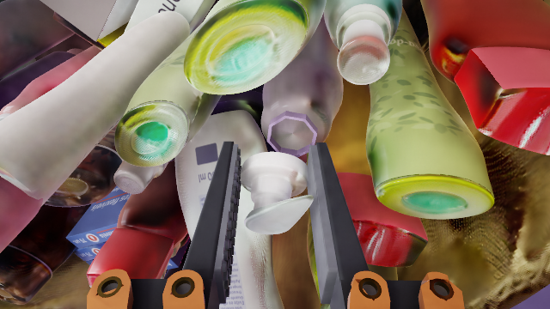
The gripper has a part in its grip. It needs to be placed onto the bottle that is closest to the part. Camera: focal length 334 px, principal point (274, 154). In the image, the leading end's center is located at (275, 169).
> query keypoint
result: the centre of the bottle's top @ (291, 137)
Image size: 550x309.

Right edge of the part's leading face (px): (309, 173)
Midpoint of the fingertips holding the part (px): (274, 162)
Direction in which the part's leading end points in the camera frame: [0.07, -0.81, 0.57]
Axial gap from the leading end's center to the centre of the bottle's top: 23 mm
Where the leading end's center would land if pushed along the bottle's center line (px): (281, 141)
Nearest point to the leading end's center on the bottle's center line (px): (286, 165)
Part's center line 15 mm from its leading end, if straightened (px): (271, 192)
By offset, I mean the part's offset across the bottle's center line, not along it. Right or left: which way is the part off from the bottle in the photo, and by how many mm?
Left, 4 mm
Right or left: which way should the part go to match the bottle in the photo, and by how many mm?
Right, 4 mm
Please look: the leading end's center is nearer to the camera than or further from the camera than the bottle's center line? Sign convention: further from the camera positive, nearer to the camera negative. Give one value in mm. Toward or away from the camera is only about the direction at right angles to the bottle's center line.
4
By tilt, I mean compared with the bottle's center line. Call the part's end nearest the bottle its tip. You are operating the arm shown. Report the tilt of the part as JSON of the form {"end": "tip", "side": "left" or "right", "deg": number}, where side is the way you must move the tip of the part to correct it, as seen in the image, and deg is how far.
{"end": "tip", "side": "right", "deg": 6}
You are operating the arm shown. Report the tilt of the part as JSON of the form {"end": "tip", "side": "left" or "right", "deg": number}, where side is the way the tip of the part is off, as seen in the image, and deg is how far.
{"end": "tip", "side": "left", "deg": 6}
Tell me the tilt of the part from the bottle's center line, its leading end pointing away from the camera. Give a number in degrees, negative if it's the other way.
-16
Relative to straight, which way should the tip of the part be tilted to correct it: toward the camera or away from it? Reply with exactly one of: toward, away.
away
